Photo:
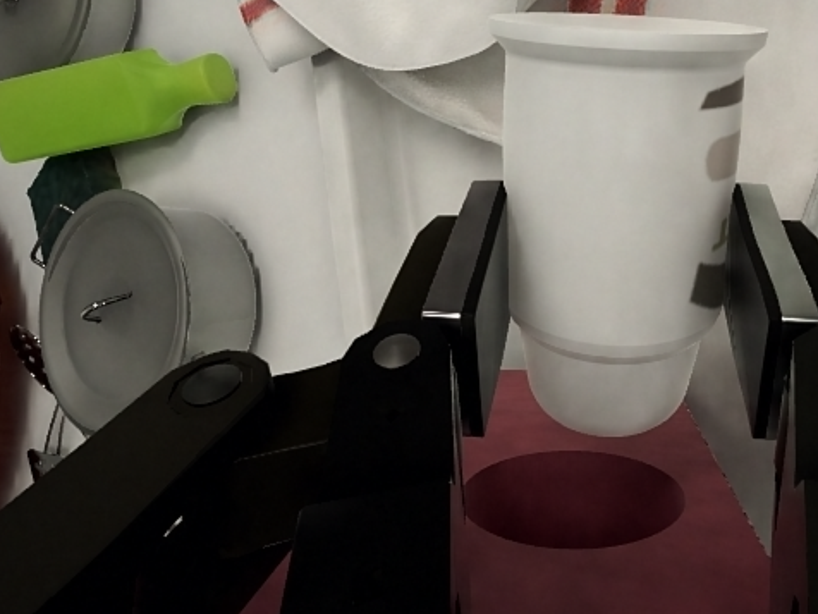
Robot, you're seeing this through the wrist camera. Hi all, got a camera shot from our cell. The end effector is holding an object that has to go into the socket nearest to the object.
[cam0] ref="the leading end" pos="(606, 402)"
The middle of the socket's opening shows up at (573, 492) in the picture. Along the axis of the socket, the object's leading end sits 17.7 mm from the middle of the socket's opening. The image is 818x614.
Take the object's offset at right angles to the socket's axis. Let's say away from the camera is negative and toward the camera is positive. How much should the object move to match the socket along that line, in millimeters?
-4 mm

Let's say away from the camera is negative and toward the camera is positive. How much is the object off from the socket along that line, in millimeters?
+4 mm

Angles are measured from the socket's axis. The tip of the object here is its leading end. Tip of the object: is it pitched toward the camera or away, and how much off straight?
Away, 18°

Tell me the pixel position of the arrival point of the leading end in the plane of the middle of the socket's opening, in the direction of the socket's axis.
(604, 501)

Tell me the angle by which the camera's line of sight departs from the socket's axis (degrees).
68

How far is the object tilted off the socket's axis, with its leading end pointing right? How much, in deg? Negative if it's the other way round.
-1

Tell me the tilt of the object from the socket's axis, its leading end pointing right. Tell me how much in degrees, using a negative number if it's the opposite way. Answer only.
-1
